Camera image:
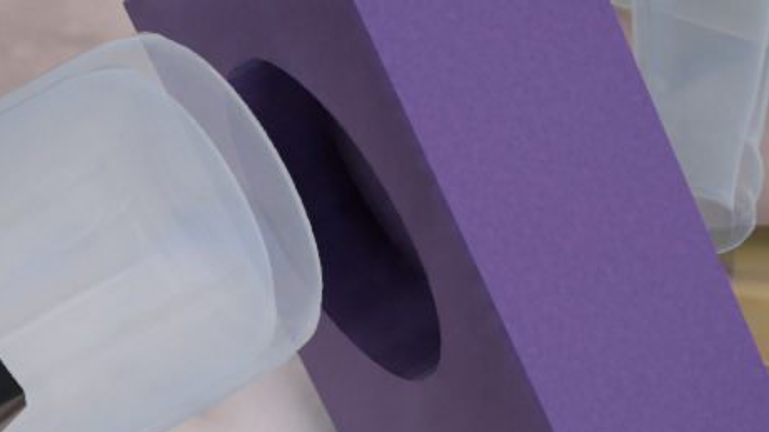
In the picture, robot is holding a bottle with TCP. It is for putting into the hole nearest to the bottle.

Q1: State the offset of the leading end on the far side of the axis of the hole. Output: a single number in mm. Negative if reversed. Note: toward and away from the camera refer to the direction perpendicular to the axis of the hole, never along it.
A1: 1.5
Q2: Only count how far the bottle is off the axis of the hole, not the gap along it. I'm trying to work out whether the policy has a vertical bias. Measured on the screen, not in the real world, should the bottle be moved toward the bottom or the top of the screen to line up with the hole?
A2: Bottom
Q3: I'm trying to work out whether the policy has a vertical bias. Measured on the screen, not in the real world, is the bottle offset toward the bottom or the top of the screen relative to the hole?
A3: Top
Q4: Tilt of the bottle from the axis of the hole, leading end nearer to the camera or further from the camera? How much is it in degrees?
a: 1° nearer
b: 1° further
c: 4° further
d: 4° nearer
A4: c
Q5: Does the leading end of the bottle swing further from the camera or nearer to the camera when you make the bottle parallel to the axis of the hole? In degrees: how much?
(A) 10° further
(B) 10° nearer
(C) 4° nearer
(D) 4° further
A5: C
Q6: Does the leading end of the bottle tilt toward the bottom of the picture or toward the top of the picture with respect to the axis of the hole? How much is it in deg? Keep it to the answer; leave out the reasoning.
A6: 1° down
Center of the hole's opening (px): (329, 222)
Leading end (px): (227, 186)
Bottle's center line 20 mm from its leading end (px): (142, 232)
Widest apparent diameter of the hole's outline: 370 px
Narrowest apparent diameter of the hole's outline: 119 px
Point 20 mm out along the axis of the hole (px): (245, 272)
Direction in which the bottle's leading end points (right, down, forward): [0.79, -0.46, 0.41]
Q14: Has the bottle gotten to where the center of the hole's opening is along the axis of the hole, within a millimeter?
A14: No
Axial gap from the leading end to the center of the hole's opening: 13.8 mm
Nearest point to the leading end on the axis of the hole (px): (271, 256)
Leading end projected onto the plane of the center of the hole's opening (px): (285, 152)
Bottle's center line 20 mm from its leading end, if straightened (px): (141, 235)
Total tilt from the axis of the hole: 4°
